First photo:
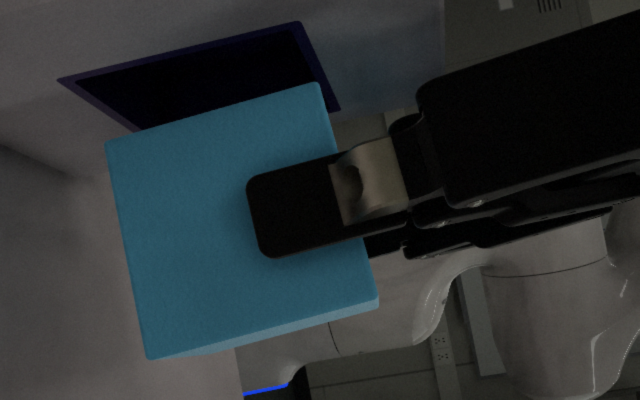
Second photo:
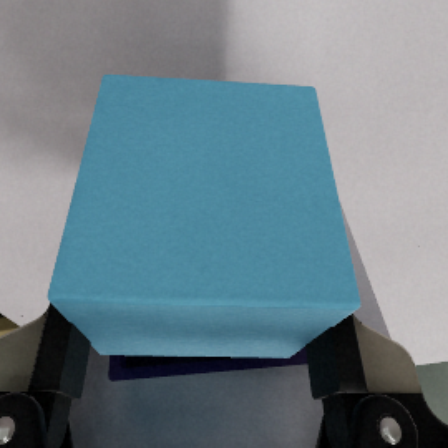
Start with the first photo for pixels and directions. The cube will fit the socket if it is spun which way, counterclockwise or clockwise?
counterclockwise
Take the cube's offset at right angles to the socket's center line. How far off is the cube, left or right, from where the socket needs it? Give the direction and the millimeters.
3.1 mm right
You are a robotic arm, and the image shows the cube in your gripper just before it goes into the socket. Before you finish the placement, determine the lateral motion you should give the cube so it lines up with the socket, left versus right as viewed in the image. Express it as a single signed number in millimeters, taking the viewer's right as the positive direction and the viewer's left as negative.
-3.1 mm
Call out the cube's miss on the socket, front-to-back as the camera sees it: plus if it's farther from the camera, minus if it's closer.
+3.1 mm
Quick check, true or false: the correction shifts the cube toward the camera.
True
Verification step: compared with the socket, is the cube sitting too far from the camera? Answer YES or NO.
YES
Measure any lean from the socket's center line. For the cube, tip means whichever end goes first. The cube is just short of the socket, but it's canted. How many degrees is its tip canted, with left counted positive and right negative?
+6°
